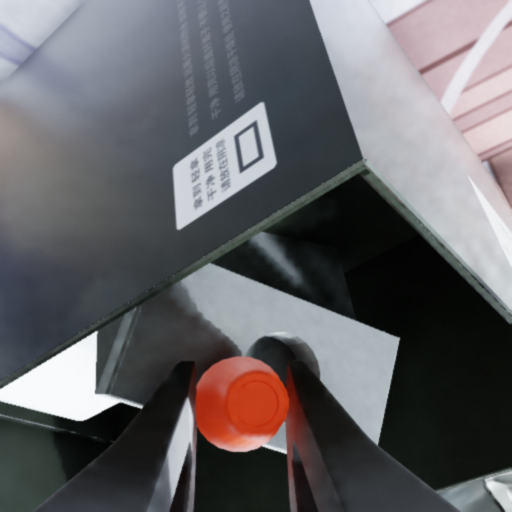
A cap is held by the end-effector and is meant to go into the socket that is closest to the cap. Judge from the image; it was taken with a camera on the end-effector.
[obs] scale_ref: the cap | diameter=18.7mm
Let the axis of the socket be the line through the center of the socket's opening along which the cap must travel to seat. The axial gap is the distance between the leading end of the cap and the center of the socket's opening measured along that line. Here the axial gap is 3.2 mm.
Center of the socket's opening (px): [281, 376]
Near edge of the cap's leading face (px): [191, 404]
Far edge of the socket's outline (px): [321, 376]
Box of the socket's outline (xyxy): [240, 331, 320, 421]
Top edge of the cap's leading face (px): [237, 356]
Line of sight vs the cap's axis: 4°
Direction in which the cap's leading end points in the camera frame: [-0.11, 0.24, 0.96]
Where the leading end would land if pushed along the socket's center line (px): [232, 402]
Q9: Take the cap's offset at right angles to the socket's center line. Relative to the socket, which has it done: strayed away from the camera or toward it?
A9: toward
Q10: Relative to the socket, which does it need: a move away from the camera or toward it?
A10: away
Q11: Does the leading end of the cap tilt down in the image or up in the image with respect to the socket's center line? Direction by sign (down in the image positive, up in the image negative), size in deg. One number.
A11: 1
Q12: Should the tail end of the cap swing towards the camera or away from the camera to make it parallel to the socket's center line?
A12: Away
